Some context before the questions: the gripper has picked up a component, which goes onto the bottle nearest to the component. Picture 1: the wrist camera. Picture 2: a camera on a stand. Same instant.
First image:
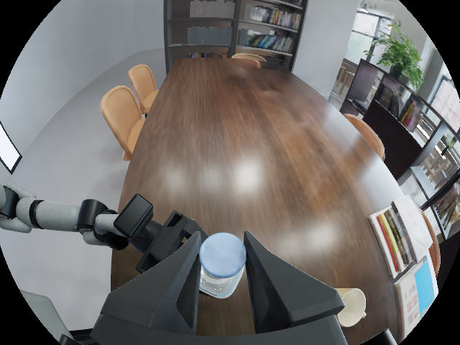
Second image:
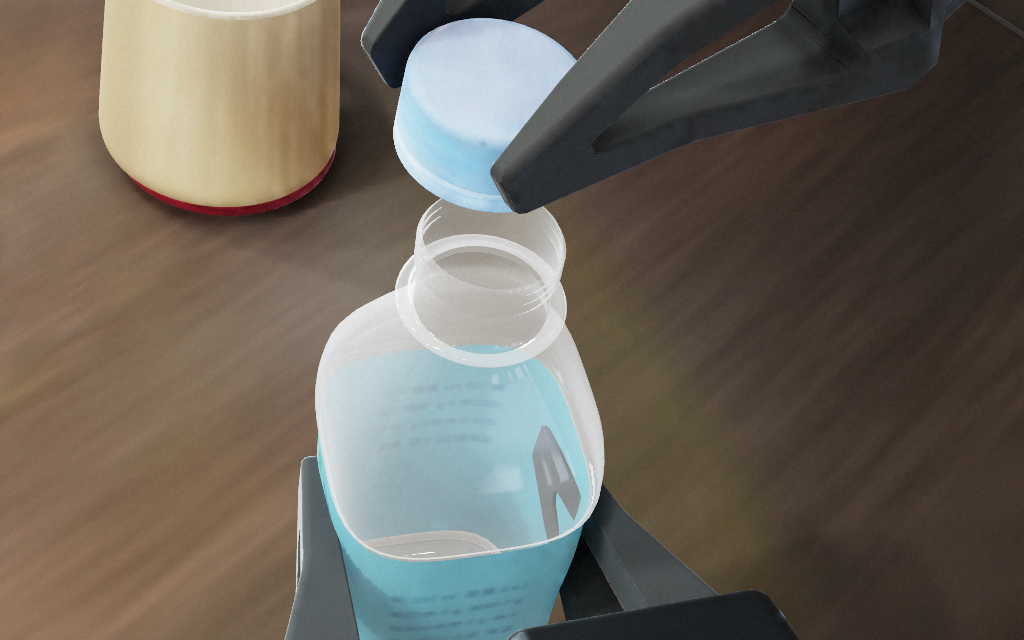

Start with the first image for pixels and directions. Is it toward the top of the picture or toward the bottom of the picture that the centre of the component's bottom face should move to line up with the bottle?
down
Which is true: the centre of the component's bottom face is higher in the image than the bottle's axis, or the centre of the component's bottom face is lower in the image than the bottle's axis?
higher
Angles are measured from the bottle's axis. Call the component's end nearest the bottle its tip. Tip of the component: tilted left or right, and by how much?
Right by 4°
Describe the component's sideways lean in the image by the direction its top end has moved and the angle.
Left, 4°
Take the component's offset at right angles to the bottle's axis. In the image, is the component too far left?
No
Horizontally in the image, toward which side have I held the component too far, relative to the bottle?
The right.
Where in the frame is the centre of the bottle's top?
(217, 264)
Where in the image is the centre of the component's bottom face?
(223, 257)
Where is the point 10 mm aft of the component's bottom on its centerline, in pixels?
(222, 255)
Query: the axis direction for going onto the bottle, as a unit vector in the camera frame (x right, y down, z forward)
[-0.09, 0.64, 0.77]
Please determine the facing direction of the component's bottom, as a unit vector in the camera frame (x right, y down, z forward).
[-0.02, 0.63, 0.78]
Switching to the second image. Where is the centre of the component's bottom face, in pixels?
(483, 146)
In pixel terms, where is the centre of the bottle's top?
(493, 237)
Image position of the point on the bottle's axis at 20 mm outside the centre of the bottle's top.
(509, 155)
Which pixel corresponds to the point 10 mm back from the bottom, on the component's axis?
(494, 103)
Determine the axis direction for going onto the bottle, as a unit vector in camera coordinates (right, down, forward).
[-0.15, 0.65, 0.75]
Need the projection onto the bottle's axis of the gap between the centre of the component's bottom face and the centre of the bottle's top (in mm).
20.2
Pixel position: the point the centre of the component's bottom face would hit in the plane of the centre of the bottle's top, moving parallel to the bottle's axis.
(468, 229)
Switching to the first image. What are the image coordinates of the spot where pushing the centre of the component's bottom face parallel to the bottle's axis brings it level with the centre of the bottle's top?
(222, 262)
